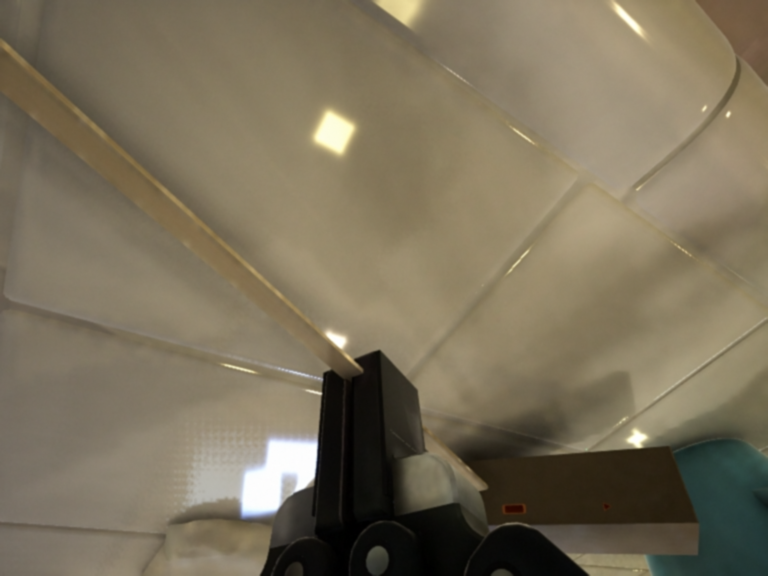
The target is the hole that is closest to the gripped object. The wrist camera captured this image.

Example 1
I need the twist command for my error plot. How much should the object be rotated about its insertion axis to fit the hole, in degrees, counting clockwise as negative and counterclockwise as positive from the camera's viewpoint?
-8°
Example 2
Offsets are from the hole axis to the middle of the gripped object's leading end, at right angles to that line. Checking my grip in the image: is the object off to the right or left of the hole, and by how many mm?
Left, 8.1 mm
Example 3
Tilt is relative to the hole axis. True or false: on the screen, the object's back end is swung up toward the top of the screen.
False
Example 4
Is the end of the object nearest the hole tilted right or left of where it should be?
right
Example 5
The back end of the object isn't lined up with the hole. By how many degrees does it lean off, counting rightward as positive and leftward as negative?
-3°
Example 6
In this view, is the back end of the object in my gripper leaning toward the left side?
Yes
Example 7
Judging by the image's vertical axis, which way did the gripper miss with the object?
Up
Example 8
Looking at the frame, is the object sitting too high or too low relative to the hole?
Too high
